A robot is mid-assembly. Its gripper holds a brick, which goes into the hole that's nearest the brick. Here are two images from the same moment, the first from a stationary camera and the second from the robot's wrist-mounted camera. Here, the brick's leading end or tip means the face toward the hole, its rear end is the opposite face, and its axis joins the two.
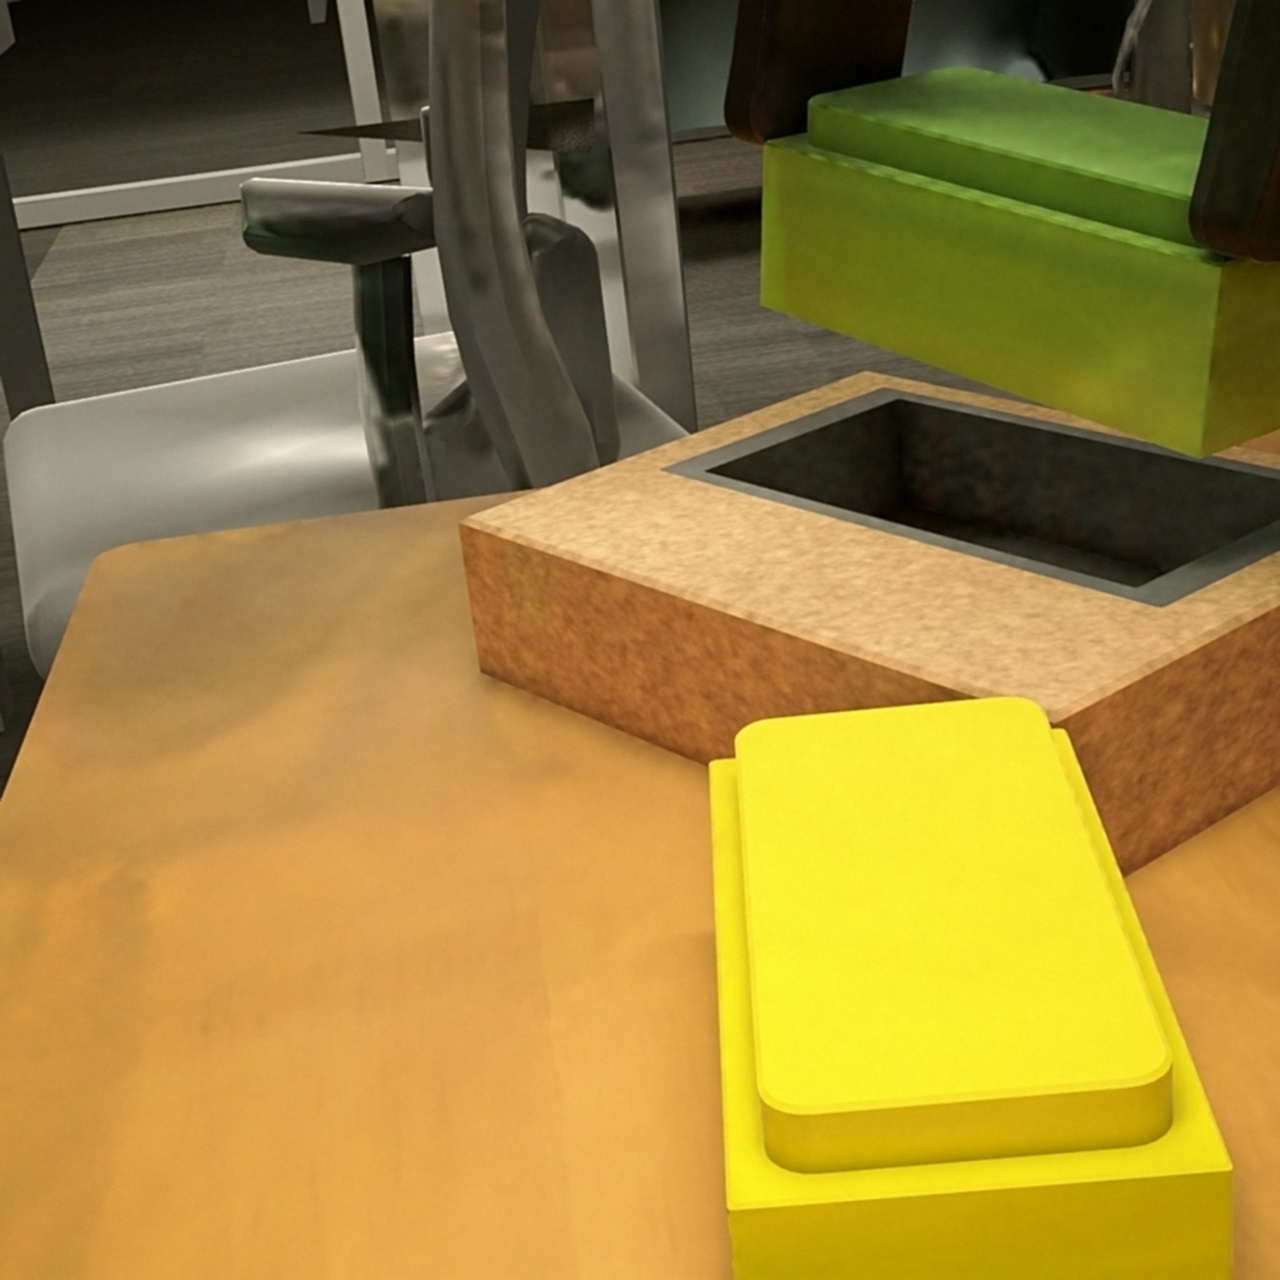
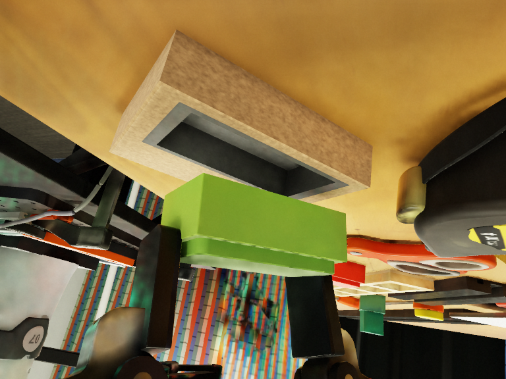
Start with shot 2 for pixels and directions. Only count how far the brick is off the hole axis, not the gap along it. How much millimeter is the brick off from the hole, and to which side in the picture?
7 mm to the right
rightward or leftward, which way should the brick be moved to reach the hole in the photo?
leftward
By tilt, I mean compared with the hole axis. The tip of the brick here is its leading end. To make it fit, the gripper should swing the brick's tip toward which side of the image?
Right
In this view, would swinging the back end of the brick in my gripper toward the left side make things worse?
No
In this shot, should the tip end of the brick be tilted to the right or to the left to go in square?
It should be tilted to the right.
